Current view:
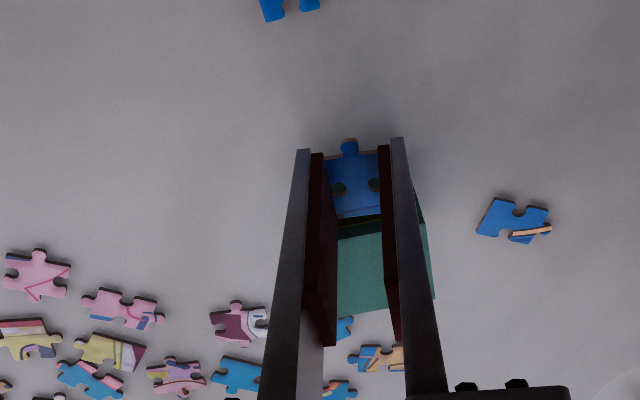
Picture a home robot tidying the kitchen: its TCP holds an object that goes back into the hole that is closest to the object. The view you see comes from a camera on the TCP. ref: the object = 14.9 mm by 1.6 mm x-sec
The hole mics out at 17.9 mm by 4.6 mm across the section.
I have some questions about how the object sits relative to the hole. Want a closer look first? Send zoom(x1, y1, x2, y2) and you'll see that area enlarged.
zoom(280, 120, 450, 290)
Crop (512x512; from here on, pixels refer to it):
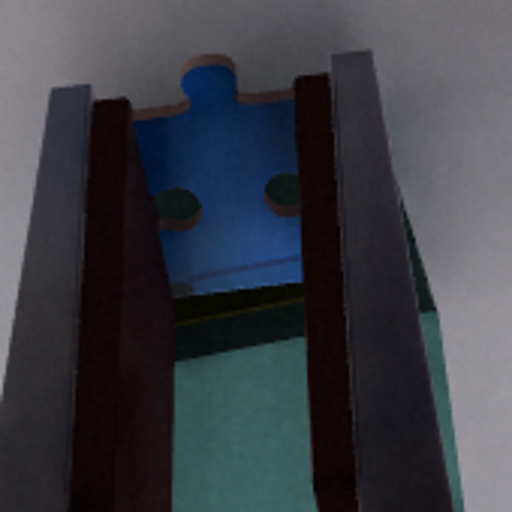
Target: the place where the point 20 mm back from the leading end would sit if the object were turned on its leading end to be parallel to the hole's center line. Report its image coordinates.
(211, 96)
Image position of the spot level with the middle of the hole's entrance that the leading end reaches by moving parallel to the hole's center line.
(257, 323)
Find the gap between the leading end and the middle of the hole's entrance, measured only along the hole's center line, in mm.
4.8 mm
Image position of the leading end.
(249, 282)
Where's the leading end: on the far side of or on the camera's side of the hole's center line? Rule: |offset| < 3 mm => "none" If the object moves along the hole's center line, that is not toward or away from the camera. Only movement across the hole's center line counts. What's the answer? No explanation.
camera's side
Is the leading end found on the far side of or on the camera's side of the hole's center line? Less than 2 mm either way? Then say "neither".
camera's side
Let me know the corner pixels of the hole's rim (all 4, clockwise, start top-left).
(146, 296), (337, 258), (344, 289), (150, 327)
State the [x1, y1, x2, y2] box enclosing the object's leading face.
[166, 265, 334, 299]
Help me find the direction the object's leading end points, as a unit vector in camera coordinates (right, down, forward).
[0.18, 0.73, 0.66]
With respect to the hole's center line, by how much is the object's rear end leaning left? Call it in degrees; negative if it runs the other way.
0
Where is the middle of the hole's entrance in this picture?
(244, 292)
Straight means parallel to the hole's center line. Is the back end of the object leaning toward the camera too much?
Yes
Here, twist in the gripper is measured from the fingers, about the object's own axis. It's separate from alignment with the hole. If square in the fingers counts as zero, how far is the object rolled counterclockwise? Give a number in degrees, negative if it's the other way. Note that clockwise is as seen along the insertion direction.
2
